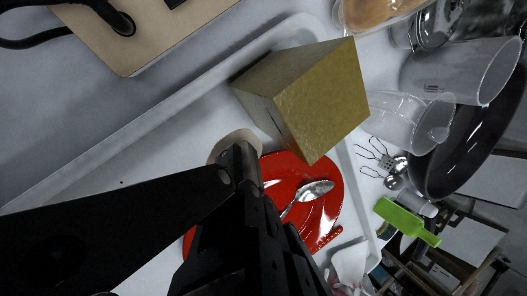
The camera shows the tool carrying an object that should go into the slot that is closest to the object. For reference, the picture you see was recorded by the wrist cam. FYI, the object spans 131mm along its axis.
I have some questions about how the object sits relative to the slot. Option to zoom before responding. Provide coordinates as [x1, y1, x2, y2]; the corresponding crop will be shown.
[210, 60, 310, 160]
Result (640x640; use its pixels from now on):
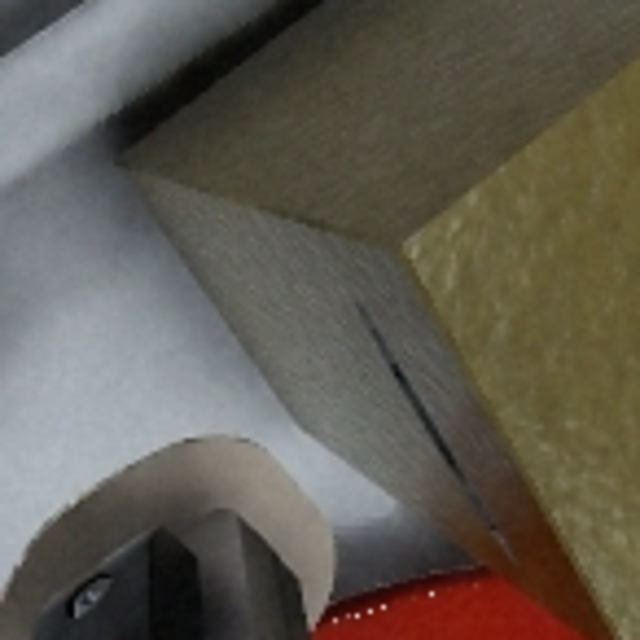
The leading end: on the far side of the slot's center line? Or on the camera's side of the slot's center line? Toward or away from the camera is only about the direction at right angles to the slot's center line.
camera's side
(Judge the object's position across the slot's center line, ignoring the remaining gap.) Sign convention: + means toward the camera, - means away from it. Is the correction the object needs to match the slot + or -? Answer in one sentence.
The correction is -.
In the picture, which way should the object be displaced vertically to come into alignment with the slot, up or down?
Down
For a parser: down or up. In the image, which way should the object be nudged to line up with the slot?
down
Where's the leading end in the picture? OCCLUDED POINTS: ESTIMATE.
(297, 485)
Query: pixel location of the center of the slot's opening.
(439, 441)
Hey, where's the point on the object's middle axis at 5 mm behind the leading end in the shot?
(263, 518)
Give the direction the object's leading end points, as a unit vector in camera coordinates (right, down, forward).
[0.72, -0.69, 0.09]
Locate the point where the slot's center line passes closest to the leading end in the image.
(327, 532)
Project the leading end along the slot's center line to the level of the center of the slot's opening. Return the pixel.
(416, 389)
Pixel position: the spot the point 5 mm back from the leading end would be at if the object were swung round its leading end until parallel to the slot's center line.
(260, 515)
